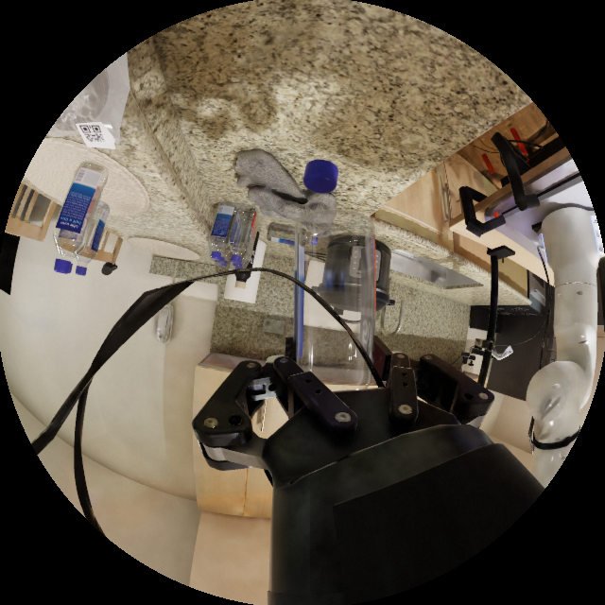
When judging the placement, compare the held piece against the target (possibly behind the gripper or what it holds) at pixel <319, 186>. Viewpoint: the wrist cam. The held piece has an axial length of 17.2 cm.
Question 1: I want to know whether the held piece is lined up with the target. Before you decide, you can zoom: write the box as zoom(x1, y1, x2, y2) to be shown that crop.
zoom(240, 170, 420, 350)
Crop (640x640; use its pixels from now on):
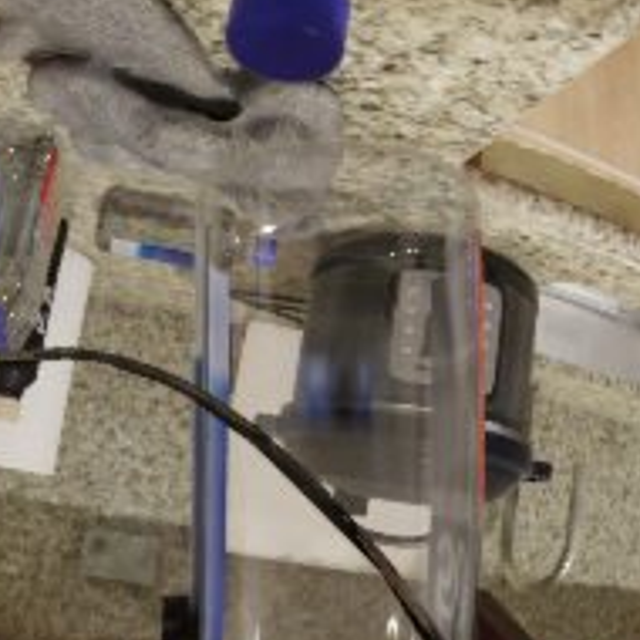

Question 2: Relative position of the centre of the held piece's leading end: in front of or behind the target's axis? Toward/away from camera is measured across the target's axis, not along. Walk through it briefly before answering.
Leading end at [334, 179], target at [282, 57]
Gap along the axis ≈ 34.0 mm
Pushed straight on, it lands at [349, 62]
Its miss has a component of 5.8 px toward the viewer
Scale that way ≈ 2.19 px/mm
Offset = 5.8 / 2.19 = 2.6 mm
Answer: in front

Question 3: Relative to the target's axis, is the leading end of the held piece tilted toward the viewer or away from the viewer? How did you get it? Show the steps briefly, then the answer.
If it were straight, the held piece would be seen about 64° from end-on
It's seen about 69° from end-on
Its rear end leans 69 - 64 = 5° away from the viewer, so its leading end points toward the viewer
Answer: toward

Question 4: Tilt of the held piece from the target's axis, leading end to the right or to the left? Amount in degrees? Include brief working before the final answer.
Leading end at [334, 179]
50 mm back along its center line: [335, 393]
If it were straight, that would be at [303, 387]
The difference has a component of 33.9 px to the right
At about 4.56 px/mm, that's 33.9 / 4.56 = 7.4 mm
Its rear end leans asin(7.4 / 50) = 9° that way, so its leading end points to the left
Answer: left, 9°
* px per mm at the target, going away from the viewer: 2.2
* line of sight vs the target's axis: 55°
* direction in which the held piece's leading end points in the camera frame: [0.01, -1.00, -0.02]
